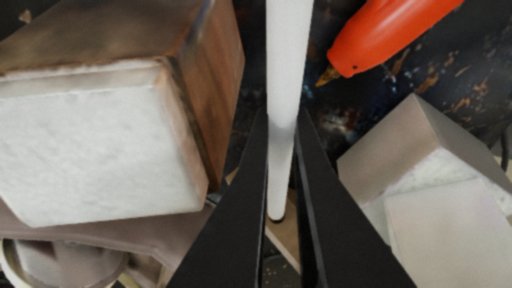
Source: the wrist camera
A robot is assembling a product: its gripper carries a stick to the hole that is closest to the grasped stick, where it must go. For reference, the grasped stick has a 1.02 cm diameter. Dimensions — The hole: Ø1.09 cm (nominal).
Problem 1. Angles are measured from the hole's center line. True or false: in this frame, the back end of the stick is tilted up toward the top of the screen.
True

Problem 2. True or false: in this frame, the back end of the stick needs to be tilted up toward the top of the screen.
False

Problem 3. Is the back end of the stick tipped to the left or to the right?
right
